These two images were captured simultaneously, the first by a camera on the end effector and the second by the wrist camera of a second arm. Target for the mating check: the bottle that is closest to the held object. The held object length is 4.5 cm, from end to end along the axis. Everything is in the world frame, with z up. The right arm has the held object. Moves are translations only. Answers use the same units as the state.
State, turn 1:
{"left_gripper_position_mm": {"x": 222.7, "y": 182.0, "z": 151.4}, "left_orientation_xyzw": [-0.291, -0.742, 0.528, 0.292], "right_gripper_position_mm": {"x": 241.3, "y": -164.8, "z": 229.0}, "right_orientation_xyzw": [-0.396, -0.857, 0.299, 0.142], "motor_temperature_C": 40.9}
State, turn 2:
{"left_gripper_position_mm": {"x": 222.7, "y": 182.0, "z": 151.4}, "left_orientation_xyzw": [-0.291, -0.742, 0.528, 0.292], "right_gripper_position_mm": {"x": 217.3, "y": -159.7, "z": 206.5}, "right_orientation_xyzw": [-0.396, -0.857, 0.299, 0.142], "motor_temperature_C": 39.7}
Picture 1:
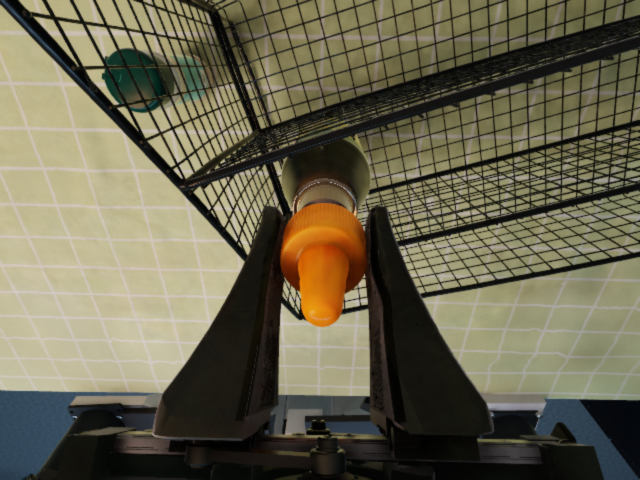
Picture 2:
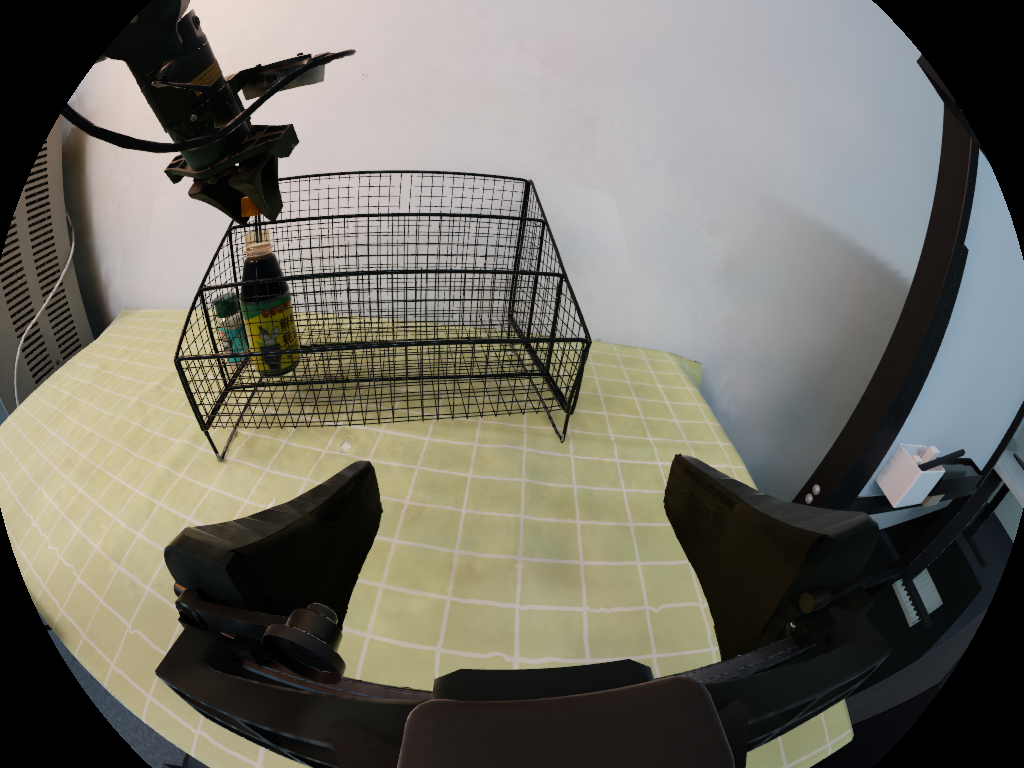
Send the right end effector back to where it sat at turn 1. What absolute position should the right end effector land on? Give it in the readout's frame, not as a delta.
{"x": 241.3, "y": -164.8, "z": 229.0}

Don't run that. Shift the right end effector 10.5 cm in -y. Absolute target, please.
{"x": 217.3, "y": -264.7, "z": 206.5}

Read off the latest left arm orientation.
[-0.291, -0.742, 0.528, 0.292]
